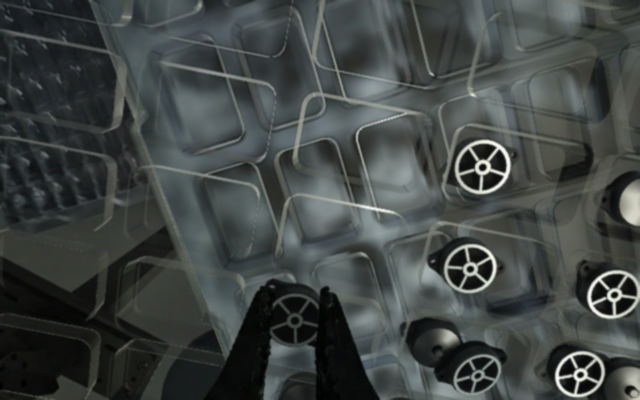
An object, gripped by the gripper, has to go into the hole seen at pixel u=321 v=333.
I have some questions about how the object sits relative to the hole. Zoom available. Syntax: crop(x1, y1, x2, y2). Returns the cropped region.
crop(170, 70, 500, 400)
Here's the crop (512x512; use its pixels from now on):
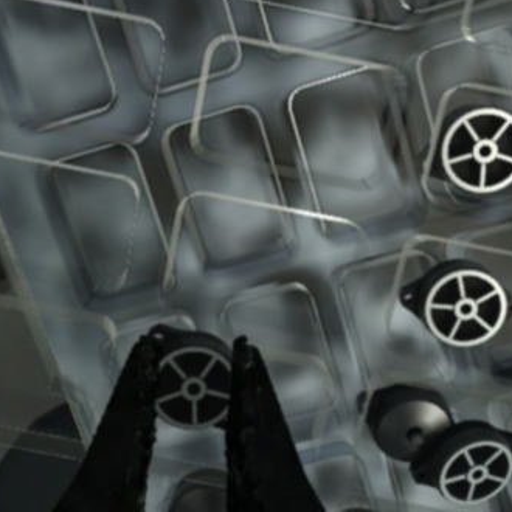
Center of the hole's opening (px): [234, 409]
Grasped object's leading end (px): [193, 374]
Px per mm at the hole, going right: 4.5
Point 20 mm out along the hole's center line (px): [232, 461]
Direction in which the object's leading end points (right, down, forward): [-0.08, -0.18, 0.98]
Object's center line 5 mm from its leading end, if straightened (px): [190, 386]
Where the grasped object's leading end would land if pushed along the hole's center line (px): [196, 356]

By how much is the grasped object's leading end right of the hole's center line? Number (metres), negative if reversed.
-0.0097

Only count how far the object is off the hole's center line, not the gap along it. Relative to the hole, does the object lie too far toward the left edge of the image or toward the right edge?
It lies too far toward the left edge.

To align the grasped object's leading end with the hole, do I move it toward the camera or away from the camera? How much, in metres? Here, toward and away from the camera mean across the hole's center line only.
Away, 0.0115 m

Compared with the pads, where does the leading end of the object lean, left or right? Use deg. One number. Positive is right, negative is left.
-1

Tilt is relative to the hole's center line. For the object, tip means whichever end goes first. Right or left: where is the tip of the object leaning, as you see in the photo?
left

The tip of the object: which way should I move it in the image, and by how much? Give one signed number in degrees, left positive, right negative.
-6°
